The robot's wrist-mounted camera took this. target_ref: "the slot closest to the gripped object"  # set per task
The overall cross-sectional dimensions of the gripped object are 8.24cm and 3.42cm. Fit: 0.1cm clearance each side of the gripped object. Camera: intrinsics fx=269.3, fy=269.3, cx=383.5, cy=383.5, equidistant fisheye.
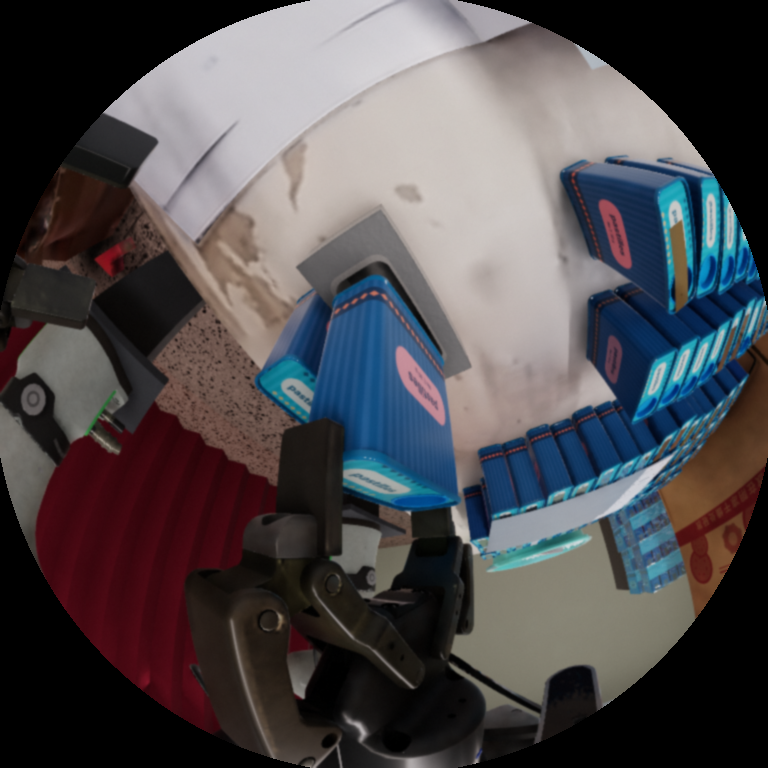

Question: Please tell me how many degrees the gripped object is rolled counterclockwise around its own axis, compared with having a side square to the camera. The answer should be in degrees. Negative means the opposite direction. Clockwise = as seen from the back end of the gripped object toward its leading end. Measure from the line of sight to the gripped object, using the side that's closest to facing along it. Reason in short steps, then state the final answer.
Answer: Across its leading end, its midline runs from (370, 345) to (419, 323)
Square to the camera, that would run from (365, 334) to (422, 334)
So it's rolled about 31° counterclockwise
Answer: 31
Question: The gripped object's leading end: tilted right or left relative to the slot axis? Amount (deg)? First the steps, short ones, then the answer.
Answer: Leading end at (394, 334)
50 mm back along its center line: (394, 405)
If it were straight, that would be at (397, 394)
The difference has a component of 3.4 px left
At about 2.15 px/mm, that's 3.4 / 2.15 = 1.6 mm
Its back end leans asin(1.6 / 50) = 2° that way, so its leading end points right
Answer: 2° right
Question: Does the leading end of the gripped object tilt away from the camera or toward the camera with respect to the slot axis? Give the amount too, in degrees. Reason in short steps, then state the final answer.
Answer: If it were straight, the gripped object would be seen about 33° from end-on
It's seen about 42° from end-on
Its back end leans 42 - 33 = 9° away from the camera, so its leading end points toward the camera
Answer: 9° toward
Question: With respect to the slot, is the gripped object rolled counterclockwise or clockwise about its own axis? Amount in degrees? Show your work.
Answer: Across its leading end, its midline runs from (370, 345) to (419, 323)
Matched to the slot, that would run from (370, 344) to (419, 323)
So it's rolled about 1° counterclockwise
Answer: 1° counterclockwise
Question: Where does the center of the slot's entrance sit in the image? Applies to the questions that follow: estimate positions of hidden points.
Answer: (393, 324)
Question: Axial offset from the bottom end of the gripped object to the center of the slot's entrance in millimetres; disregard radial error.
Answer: 13.9 mm
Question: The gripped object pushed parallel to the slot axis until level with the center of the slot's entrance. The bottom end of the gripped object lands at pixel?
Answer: (393, 322)
